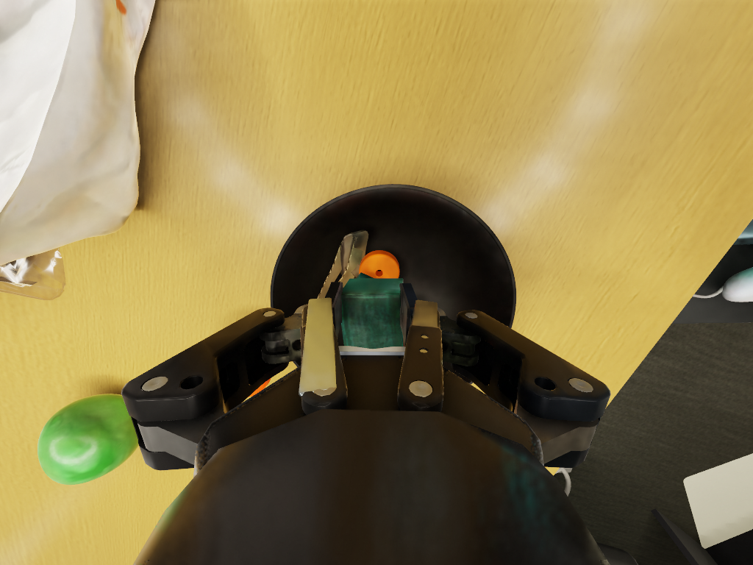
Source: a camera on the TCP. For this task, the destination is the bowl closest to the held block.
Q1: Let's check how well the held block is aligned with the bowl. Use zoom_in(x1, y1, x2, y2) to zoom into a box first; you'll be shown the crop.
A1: zoom_in(140, 0, 590, 450)
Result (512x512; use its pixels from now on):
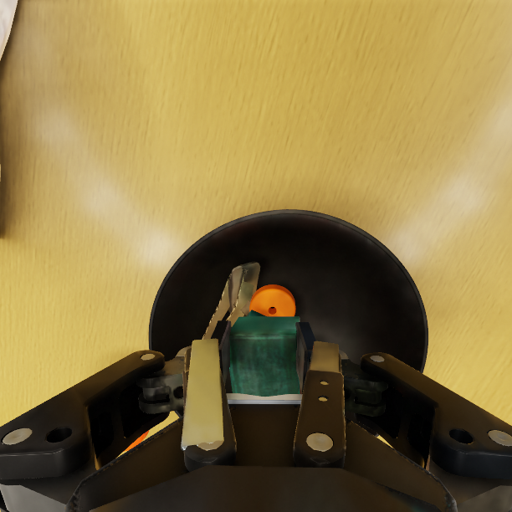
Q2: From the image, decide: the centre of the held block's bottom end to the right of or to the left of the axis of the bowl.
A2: left
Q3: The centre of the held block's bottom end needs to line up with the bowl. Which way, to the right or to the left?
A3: right
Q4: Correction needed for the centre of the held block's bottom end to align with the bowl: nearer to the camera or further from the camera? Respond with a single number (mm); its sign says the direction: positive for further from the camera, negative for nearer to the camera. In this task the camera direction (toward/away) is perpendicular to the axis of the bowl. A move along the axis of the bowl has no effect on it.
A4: 9.0
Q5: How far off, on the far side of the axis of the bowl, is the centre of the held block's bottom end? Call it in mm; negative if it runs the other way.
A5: -9.0
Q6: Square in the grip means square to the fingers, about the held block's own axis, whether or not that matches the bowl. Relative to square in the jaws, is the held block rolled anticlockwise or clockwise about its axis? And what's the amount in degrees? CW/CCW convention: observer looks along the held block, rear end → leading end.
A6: 5.0° anticlockwise
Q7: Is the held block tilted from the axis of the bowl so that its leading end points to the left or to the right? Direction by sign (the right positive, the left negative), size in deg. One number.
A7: 3.4
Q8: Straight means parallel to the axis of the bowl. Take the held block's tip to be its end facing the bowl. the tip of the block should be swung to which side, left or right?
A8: left
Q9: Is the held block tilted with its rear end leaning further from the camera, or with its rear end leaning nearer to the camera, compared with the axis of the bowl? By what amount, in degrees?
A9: 1.5° nearer
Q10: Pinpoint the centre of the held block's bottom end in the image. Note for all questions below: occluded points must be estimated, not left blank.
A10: [271, 346]
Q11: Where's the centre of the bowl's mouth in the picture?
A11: [284, 357]
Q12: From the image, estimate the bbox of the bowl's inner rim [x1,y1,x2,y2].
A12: [152, 215, 424, 461]
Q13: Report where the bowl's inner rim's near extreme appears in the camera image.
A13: [293, 213]
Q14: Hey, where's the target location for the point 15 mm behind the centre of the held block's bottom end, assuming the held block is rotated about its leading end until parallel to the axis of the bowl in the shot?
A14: [270, 358]
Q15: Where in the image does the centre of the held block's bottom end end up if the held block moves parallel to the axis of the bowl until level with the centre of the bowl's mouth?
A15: [271, 342]
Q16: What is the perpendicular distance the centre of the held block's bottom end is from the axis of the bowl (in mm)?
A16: 12.4
